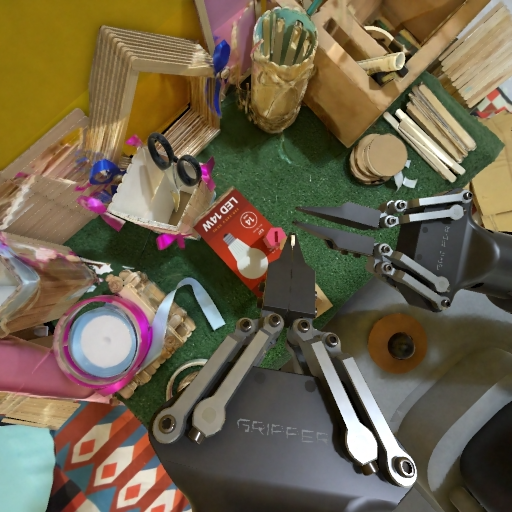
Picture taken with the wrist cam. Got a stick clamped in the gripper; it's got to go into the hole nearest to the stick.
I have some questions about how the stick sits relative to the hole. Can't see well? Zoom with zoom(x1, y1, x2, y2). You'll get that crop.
zoom(240, 210, 340, 310)
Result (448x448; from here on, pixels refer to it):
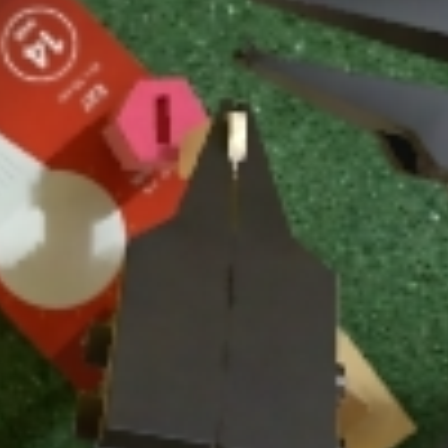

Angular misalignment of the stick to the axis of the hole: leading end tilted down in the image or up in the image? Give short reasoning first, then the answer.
Leading end at [183, 155]
50 mm back along its center line: [198, 153]
If it were straight, that would be at [221, 141]
The difference has a component of 12.5 px down in the image
At about 5.16 px/mm, that's 12.5 / 5.16 = 2.4 mm
Its tail end leans asin(2.4 / 50) = 3° that way, so its leading end points up in the image
Answer: Up

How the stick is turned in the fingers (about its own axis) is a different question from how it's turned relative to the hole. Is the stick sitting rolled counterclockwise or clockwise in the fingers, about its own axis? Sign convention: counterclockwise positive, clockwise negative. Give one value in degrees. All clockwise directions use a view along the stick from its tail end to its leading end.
3

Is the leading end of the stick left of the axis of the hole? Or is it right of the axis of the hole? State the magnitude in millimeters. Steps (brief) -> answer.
Leading end at [183, 155], hole at [162, 119]
Gap along the axis ≈ 1.8 mm
Pushed straight in, it lands at [182, 156]
Its miss has a component of 20.4 px right
Scale that way ≈ 4.18 px/mm
Offset = 20.4 / 4.18 = 4.9 mm
Answer: Right, 4.9 mm

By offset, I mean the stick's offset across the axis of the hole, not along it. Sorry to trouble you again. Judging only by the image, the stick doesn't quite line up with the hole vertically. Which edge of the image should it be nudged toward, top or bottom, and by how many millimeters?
Top, 8.6 mm

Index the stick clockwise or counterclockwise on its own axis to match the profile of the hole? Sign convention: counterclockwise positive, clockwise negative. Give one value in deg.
7

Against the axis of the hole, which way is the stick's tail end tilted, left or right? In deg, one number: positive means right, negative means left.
-5

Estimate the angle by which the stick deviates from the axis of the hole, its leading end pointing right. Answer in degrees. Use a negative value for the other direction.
5

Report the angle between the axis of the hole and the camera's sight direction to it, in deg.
9°
